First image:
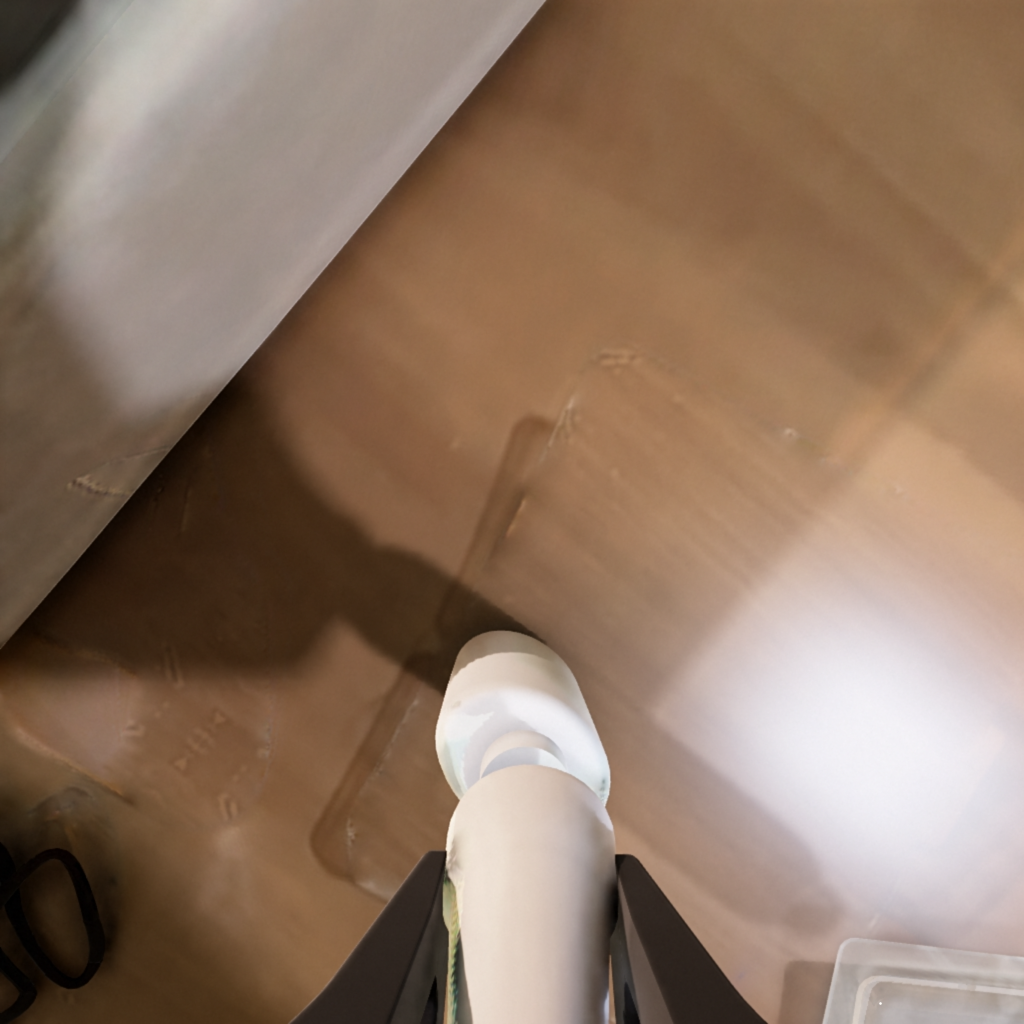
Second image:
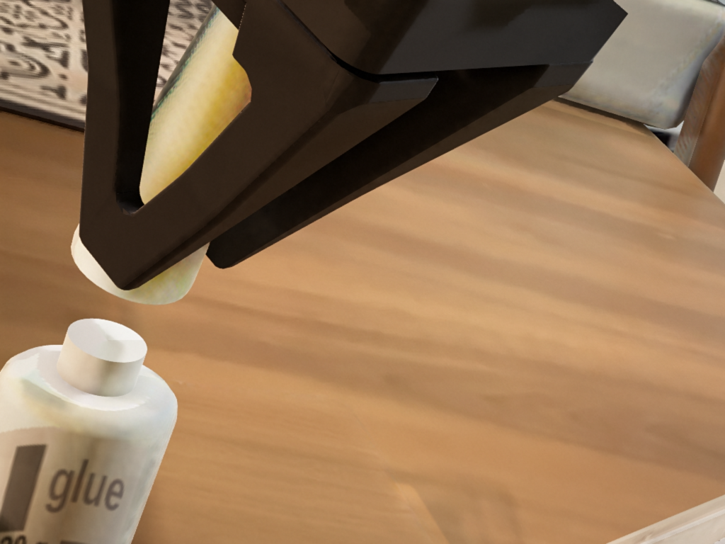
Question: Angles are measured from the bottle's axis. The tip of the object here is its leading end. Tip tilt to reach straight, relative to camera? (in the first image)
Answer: 9° away from the camera.
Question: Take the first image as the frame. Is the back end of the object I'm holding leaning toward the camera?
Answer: No.
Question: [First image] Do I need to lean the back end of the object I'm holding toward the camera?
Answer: Yes.
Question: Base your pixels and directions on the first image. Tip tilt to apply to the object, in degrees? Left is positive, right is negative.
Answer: +4°
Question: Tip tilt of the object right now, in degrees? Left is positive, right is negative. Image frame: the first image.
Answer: -4°
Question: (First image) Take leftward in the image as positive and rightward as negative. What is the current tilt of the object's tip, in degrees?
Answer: -4°
